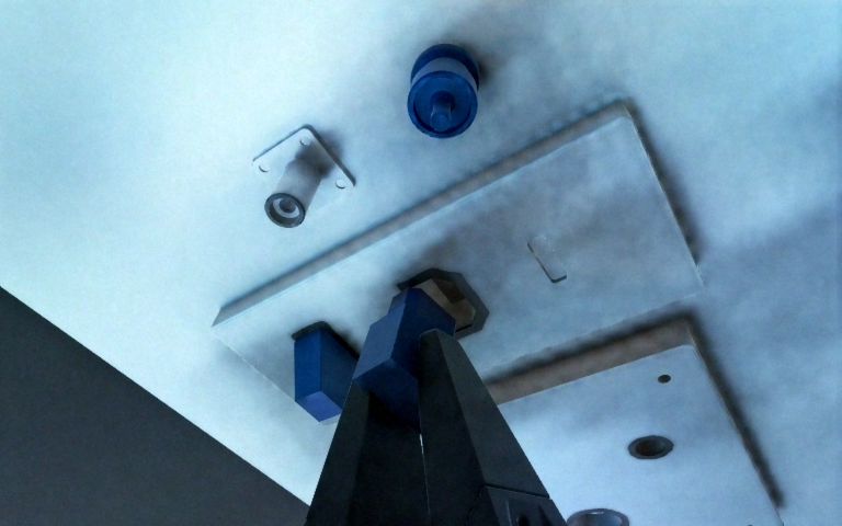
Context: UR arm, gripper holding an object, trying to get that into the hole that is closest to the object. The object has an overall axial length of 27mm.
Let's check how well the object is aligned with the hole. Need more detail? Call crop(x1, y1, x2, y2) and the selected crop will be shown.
crop(320, 220, 540, 440)
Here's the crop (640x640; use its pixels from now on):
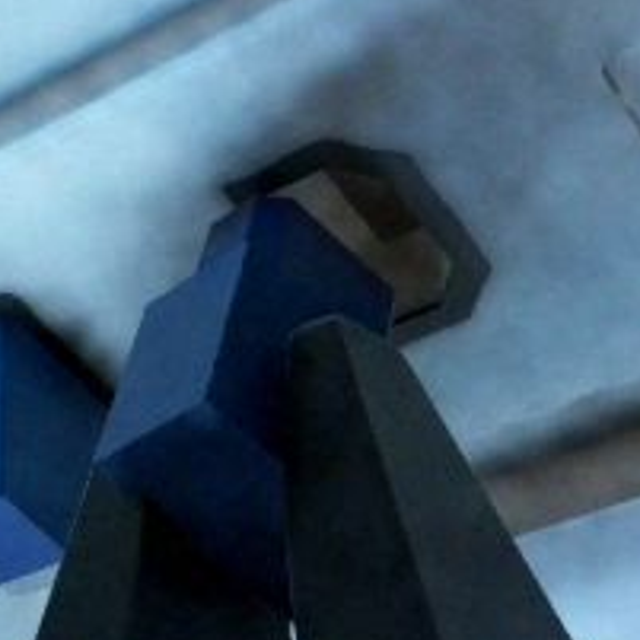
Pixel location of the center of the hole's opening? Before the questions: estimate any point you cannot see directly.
(372, 246)
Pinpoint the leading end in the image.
(311, 265)
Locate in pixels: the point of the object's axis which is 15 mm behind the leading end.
(280, 397)
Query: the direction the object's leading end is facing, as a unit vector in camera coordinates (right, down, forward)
[0.16, -0.60, 0.79]
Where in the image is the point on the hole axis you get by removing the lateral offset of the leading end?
(370, 274)
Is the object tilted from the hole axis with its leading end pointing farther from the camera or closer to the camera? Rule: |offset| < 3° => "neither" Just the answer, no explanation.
neither
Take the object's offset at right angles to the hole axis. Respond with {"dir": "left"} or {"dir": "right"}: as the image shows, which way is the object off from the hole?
{"dir": "left"}
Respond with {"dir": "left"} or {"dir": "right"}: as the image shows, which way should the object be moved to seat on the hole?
{"dir": "right"}
